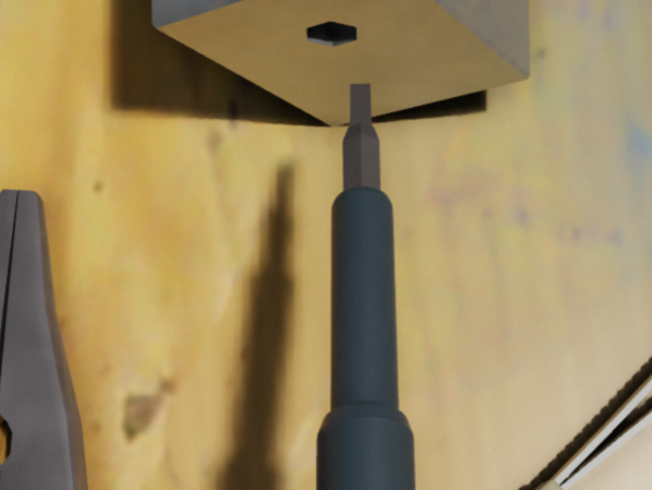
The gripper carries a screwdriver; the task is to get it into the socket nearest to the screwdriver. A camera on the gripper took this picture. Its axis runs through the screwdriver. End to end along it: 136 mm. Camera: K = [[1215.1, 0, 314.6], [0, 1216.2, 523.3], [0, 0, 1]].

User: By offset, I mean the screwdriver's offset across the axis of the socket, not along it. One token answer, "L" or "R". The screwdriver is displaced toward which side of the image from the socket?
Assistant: R
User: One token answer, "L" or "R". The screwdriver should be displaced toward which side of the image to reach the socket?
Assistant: L
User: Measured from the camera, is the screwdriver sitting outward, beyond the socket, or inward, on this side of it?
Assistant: Inward
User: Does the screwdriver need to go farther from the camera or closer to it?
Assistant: Farther from the camera, by 3 mm.
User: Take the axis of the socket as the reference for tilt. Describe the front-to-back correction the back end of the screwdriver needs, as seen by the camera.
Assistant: Leaning away from the camera
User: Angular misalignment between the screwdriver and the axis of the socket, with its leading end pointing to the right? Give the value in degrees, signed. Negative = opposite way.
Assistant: 0
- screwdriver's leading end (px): [360, 84]
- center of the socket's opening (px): [331, 34]
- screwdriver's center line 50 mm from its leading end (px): [365, 456]
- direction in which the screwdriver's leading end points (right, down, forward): [0.00, -0.92, 0.38]
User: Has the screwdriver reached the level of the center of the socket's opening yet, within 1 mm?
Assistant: no
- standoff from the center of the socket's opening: 8 mm
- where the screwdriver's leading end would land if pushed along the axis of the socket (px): [359, 23]
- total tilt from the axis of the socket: 21°
